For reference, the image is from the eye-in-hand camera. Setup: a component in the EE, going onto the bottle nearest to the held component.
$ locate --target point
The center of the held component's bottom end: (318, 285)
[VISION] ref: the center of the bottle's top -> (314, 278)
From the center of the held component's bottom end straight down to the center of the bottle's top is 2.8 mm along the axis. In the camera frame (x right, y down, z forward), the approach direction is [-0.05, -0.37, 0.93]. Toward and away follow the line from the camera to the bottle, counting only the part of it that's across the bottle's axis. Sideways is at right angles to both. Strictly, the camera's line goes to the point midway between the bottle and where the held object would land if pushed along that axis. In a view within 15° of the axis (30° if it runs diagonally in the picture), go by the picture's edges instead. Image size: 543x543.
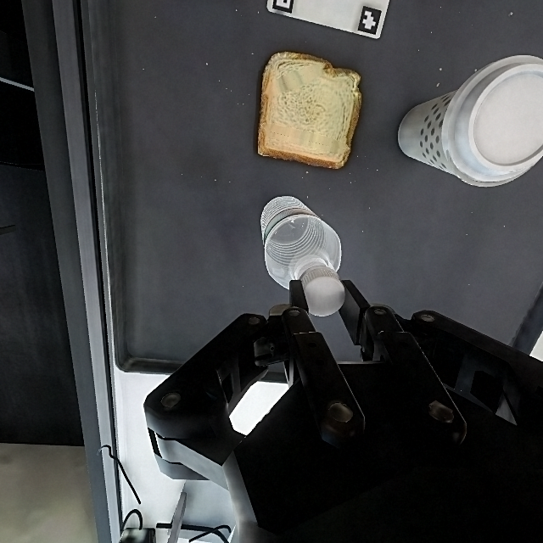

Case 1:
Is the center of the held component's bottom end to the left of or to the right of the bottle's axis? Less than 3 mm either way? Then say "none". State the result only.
none
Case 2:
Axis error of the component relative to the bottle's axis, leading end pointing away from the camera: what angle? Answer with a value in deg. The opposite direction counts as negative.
+1.2
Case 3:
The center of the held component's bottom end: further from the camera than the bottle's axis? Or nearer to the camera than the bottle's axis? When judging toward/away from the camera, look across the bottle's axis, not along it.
further
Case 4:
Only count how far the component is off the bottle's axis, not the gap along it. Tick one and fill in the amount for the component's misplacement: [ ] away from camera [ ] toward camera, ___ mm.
Away from camera, 5 mm
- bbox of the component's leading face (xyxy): [296, 265, 340, 305]
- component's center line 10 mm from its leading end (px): (321, 292)
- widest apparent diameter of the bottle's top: 36 px
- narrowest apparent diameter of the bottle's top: 32 px
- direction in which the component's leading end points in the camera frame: [-0.03, -0.36, 0.93]
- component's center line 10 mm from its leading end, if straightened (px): (321, 292)
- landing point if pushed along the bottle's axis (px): (317, 283)
